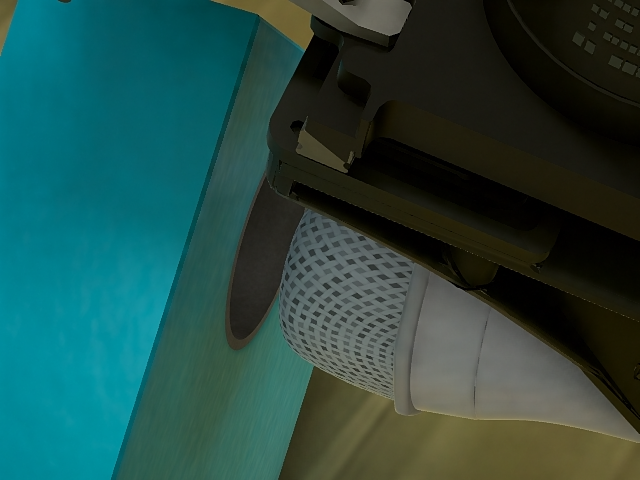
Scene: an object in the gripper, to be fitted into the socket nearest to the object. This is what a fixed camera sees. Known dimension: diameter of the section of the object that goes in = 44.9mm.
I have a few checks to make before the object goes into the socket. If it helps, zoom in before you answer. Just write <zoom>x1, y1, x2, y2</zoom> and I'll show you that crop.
<zoom>130, 70, 510, 450</zoom>
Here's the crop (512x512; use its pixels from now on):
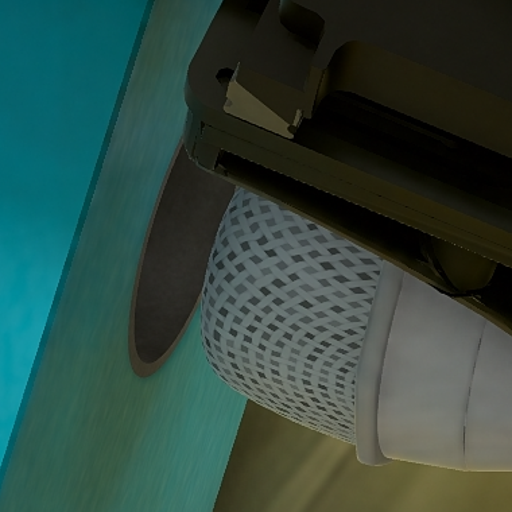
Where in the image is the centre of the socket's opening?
[191, 223]
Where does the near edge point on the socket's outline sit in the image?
[156, 211]
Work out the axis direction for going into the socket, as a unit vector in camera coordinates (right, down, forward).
[-0.93, -0.29, 0.21]
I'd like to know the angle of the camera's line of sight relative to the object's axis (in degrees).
74°
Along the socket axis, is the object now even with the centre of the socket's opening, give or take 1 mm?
No
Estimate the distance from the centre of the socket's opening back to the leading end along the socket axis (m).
0.0085 m
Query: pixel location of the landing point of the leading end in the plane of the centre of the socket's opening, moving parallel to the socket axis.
[179, 244]
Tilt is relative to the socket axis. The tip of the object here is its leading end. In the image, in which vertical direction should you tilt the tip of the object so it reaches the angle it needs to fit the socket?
Up
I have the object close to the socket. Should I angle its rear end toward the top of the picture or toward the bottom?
Bottom
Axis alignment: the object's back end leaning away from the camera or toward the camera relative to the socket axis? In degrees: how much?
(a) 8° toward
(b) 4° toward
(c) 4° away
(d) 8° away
b
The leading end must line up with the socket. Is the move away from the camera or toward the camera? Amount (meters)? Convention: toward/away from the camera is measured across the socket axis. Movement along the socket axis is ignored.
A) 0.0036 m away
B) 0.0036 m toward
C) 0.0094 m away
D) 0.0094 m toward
A
